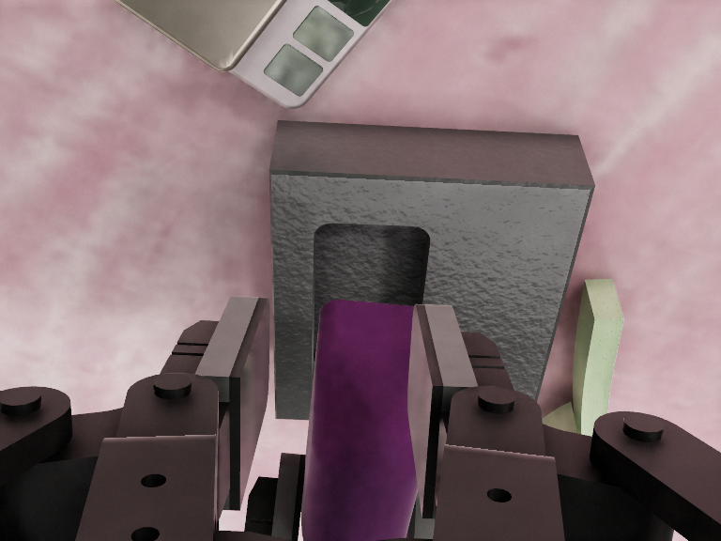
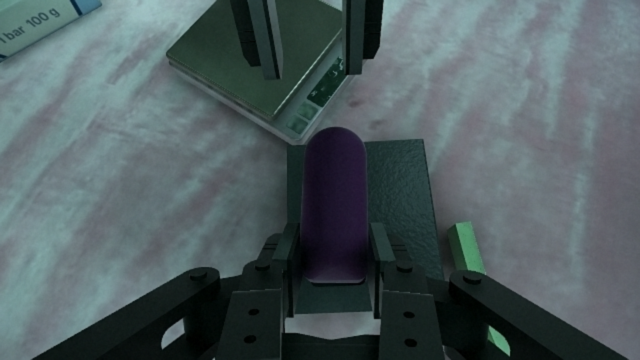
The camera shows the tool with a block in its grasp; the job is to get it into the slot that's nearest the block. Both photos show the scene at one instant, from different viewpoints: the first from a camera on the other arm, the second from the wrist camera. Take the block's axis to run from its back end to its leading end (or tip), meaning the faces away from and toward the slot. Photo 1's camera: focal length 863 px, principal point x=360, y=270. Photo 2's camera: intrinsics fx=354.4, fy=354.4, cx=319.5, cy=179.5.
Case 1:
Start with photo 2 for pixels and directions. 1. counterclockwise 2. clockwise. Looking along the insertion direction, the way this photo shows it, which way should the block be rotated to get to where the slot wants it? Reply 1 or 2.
1

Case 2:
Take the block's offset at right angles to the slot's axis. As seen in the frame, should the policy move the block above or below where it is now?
Above

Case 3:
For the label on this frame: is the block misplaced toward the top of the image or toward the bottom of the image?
Bottom

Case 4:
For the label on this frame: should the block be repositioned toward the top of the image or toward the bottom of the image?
Top
